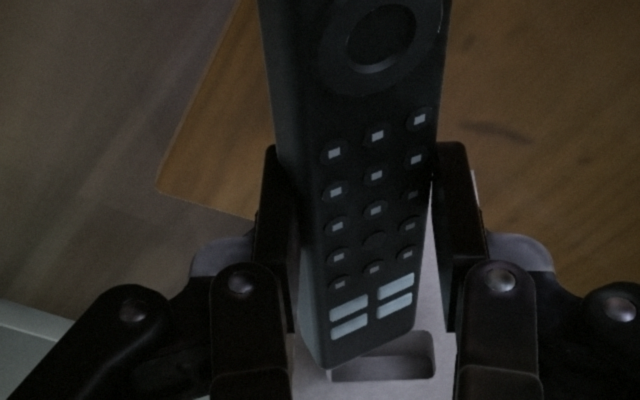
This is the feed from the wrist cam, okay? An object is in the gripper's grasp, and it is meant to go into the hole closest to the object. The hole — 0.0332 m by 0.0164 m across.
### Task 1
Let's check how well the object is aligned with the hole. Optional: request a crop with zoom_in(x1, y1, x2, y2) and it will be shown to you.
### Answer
zoom_in(100, 10, 490, 400)
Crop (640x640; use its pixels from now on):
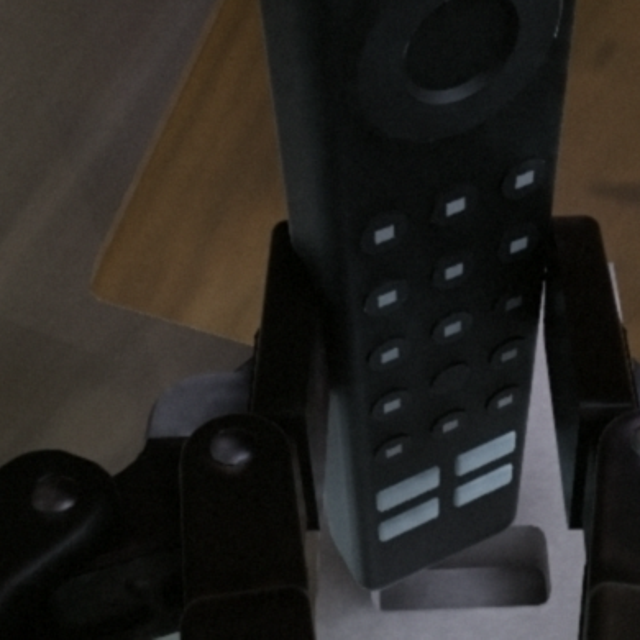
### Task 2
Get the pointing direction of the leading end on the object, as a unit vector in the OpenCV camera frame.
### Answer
[0.04, 0.62, 0.78]
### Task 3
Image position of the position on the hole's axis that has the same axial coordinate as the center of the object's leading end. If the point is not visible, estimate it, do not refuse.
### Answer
(457, 547)
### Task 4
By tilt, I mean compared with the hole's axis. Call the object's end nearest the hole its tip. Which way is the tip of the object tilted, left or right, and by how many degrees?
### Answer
Left, 4 degrees
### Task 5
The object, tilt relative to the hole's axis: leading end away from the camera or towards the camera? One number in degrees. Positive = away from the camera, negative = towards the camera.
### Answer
1
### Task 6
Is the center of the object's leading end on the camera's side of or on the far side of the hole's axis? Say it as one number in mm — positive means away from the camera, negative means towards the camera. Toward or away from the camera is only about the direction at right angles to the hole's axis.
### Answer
3.9
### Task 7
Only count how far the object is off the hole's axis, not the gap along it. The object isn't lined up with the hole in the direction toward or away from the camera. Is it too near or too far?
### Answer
Too far
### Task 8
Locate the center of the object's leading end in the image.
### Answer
(424, 531)
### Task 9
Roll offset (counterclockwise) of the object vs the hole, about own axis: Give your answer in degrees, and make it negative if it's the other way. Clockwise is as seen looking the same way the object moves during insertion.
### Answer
27
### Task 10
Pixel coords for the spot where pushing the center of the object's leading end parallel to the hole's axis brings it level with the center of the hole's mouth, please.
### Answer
(427, 552)
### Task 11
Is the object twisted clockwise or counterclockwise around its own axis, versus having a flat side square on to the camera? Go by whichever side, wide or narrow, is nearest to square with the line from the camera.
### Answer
counterclockwise
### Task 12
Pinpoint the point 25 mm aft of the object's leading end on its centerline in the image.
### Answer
(424, 460)
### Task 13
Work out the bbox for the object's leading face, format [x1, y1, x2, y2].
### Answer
[334, 468, 514, 599]
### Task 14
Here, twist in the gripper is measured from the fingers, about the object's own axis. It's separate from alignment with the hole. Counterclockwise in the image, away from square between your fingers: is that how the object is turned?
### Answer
Yes
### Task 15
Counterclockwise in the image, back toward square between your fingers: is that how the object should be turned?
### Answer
No
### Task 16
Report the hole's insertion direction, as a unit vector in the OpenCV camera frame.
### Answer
[0.11, 0.62, 0.77]
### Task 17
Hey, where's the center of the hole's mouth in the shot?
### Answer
(459, 567)
